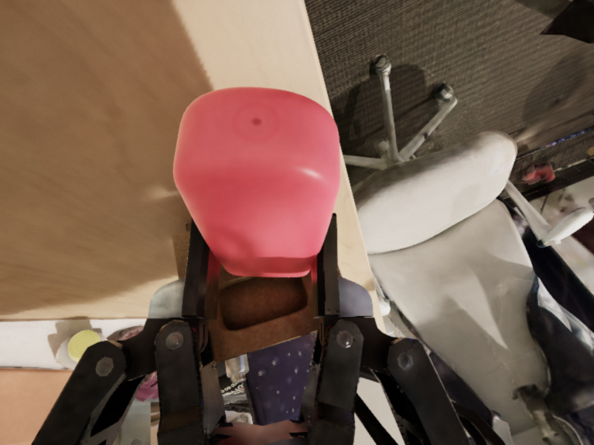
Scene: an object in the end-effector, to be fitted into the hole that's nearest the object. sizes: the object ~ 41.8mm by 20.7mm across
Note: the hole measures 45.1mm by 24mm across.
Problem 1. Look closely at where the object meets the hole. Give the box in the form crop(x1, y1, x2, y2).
crop(70, 70, 380, 380)
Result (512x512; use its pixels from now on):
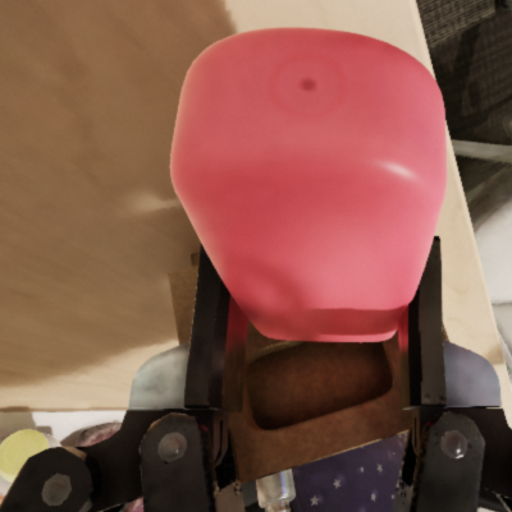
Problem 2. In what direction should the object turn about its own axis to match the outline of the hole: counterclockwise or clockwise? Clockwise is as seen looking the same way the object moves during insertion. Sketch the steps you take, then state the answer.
Across its leading end, its midline runs from x=258, y=305 to x=396, y=309
Matched to the hole, that would run from x=259, y=326 to x=393, y=289
So it's rolled about 17° clockwise
Answer: counterclockwise
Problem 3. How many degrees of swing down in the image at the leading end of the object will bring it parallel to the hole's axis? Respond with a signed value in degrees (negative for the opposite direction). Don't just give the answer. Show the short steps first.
Leading end at x=328, y=307
50 mm back along its center line: x=323, y=255
If it were straight, that would be at x=311, y=253
The difference has a component of 1.9 px down in the image
At about 4.57 px/mm, that's 1.9 / 4.57 = 0.4 mm
Its back end leans asin(0.4 / 50) = 0° that way
Answer: 0
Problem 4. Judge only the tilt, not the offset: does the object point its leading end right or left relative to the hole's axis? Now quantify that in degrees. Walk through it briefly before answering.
Leading end at x=328, y=307
50 mm back along its center line: x=323, y=255
If it were straight, that would be at x=311, y=253
The difference has a component of 12.8 px right
At about 4.85 px/mm, that's 12.8 / 4.85 = 2.6 mm
Its back end leans asin(2.6 / 50) = 3° that way, so its leading end points left
Answer: 3 degrees left
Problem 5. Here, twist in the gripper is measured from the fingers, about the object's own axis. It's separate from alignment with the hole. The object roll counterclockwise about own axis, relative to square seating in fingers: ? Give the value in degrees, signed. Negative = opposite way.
-1
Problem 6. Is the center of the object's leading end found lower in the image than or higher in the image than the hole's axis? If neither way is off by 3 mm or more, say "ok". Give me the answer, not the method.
higher
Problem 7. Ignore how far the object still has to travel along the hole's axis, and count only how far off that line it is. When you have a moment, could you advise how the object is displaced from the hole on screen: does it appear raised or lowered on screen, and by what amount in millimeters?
Raised, 19.5 mm
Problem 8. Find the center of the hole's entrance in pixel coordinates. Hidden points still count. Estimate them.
x=315, y=374
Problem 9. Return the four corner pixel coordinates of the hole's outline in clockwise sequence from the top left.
x=232, y=356, x=377, y=314, x=400, y=392, x=248, y=438
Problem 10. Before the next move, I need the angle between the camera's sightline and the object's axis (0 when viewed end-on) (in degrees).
12
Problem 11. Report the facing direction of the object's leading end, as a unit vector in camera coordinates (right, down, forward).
[-0.07, 0.33, 0.94]
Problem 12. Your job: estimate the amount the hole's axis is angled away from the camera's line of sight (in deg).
8
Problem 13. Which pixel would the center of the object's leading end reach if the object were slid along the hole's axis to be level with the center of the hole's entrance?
x=328, y=309
